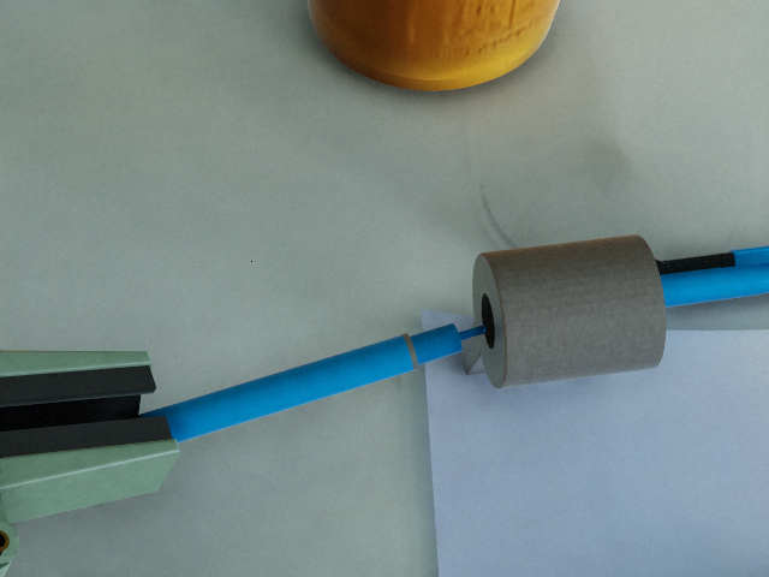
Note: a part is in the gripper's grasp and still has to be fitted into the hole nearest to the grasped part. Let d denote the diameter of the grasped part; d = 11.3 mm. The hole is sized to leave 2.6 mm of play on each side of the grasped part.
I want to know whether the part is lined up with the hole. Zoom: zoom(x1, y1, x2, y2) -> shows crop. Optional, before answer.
zoom(370, 240, 540, 410)
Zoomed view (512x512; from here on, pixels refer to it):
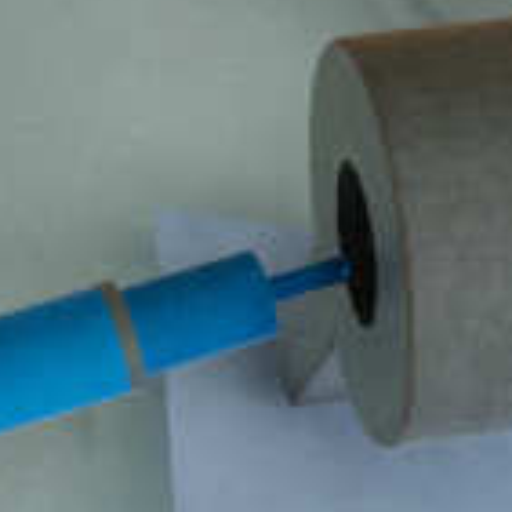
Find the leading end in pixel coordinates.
(350, 266)
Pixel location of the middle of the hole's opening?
(356, 244)
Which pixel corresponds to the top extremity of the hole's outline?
(345, 159)
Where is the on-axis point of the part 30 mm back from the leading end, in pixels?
(61, 354)
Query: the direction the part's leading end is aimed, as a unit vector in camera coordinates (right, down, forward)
[0.95, -0.28, 0.15]
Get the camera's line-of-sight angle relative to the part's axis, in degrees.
78°
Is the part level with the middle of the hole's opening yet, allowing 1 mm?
yes
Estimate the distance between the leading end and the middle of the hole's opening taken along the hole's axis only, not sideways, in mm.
0.8 mm
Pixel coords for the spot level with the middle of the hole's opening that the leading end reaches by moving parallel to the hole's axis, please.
(359, 264)
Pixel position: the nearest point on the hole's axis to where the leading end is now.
(348, 245)
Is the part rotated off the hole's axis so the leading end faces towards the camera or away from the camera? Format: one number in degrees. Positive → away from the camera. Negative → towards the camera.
0
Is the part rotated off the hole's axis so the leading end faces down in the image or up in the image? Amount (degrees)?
up, 10°
